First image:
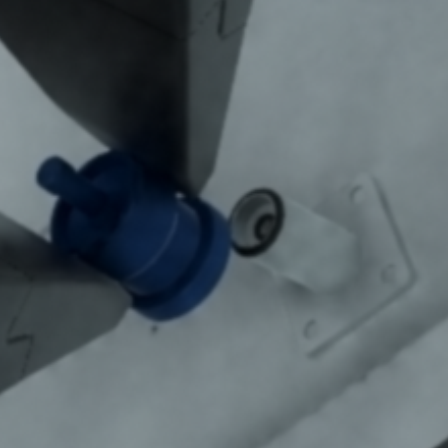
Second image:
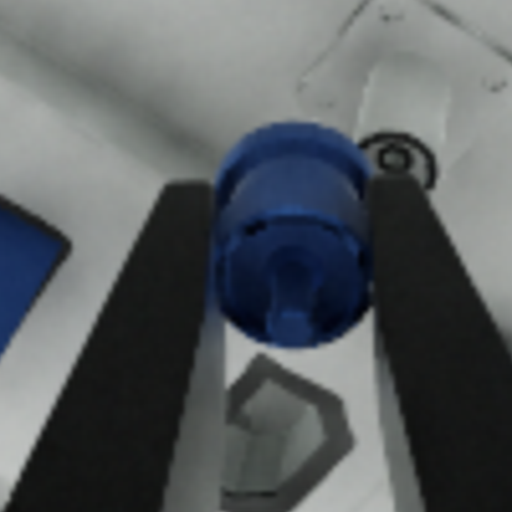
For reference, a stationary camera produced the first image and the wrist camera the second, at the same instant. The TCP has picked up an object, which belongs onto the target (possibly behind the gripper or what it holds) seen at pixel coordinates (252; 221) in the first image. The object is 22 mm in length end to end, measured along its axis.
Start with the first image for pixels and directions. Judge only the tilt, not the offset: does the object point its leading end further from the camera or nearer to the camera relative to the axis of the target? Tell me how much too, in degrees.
Nearer, 4 deg
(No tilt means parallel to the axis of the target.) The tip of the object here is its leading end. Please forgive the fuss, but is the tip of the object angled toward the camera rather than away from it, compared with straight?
Yes
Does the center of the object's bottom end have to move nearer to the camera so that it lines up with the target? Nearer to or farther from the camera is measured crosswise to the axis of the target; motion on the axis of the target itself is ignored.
Yes
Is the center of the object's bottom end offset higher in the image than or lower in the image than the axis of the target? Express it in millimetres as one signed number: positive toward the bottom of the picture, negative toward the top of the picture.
8.0
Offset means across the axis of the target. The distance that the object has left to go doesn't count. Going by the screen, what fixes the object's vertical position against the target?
Bring it higher
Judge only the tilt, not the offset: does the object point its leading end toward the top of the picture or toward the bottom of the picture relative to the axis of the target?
Down
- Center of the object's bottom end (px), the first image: [183, 265]
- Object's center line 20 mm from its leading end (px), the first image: [62, 180]
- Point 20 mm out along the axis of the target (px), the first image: [133, 160]
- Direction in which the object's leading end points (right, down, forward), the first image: [0.62, 0.46, 0.64]
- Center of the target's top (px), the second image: [392, 173]
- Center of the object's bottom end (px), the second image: [296, 192]
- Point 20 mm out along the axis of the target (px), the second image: [367, 303]
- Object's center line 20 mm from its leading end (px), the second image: [293, 315]
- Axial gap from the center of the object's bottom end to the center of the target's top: 5.6 mm
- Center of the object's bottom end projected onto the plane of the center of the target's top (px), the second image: [305, 158]
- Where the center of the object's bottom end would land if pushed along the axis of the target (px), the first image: [216, 279]
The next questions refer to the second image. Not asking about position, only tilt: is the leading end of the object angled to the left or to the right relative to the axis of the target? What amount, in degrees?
Left, 7 deg
